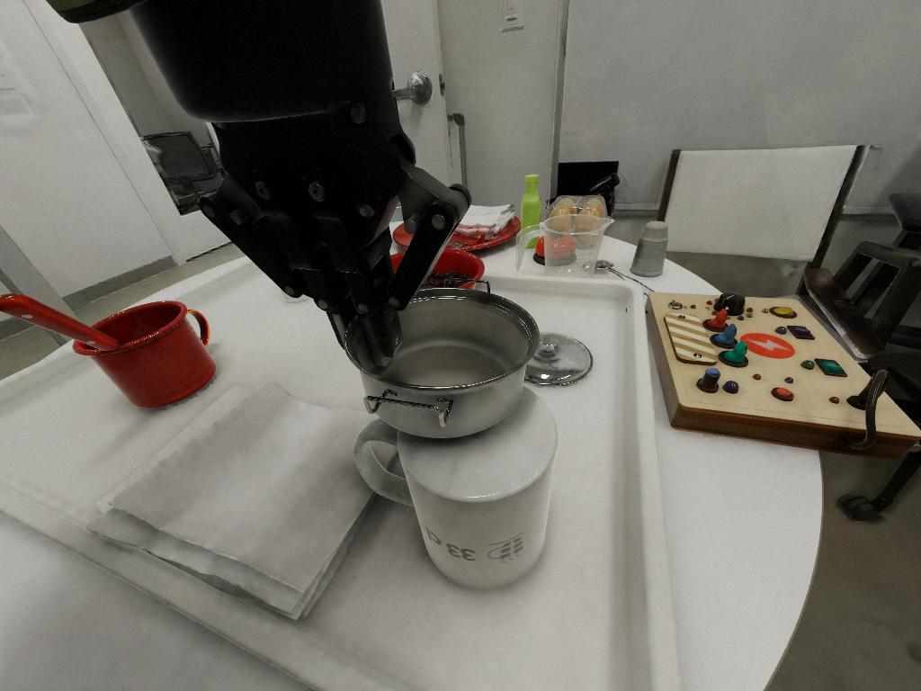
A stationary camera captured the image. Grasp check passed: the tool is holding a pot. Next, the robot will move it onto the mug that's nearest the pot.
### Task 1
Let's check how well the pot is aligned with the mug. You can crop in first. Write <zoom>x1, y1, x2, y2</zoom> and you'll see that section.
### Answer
<zoom>320, 240, 680, 600</zoom>
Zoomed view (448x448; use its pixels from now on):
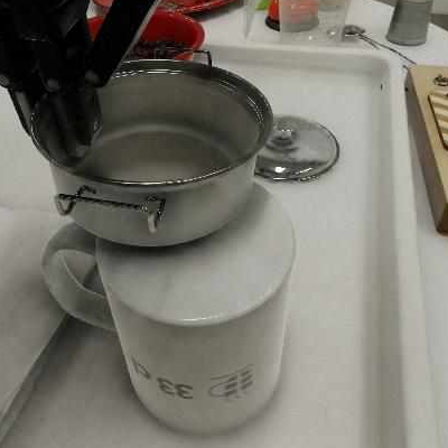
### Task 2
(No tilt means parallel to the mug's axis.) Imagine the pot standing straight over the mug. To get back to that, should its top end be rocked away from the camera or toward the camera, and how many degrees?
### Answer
Toward the camera, 2 degrees.
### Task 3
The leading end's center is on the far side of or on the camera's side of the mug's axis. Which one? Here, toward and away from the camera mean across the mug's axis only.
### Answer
far side
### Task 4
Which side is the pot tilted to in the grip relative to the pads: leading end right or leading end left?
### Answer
left
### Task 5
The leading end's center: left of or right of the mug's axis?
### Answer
left
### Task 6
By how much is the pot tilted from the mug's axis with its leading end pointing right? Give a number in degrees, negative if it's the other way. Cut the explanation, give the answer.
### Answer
-5
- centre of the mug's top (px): (193, 230)
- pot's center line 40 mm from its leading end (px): (152, 104)
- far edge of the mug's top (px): (183, 166)
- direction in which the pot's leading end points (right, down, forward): [0.00, 0.84, 0.55]
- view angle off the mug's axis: 41 degrees
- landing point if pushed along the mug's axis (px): (155, 184)
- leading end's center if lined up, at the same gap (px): (193, 224)
